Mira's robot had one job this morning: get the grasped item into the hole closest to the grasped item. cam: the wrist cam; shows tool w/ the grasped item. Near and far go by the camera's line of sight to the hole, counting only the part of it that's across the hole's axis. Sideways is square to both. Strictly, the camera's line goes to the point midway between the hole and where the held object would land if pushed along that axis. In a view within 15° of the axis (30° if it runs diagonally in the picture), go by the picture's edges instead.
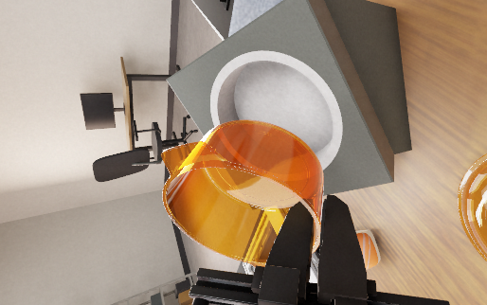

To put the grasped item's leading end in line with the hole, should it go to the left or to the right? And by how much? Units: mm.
Left, 13.8 mm
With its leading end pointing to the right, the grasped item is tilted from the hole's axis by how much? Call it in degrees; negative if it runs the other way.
-12
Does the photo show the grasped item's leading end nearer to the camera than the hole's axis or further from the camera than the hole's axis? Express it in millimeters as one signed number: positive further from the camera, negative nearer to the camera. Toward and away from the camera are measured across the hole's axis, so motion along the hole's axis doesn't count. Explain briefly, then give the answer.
Leading end at [260, 169], hole at [271, 123]
Gap along the axis ≈ 21.7 mm
Pushed straight in, it lands at [273, 151]
Its miss has a component of 20.3 px further from the camera
Scale that way ≈ 1.16 px/mm
Offset = 20.3 / 1.16 = 17.5 mm
Final answer: 17.5
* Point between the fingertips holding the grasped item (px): [318, 209]
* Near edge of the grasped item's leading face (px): [294, 132]
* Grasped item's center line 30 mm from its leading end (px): [245, 209]
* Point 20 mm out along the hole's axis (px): [257, 137]
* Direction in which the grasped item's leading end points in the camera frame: [0.19, -0.58, 0.79]
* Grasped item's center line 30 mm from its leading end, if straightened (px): [236, 201]
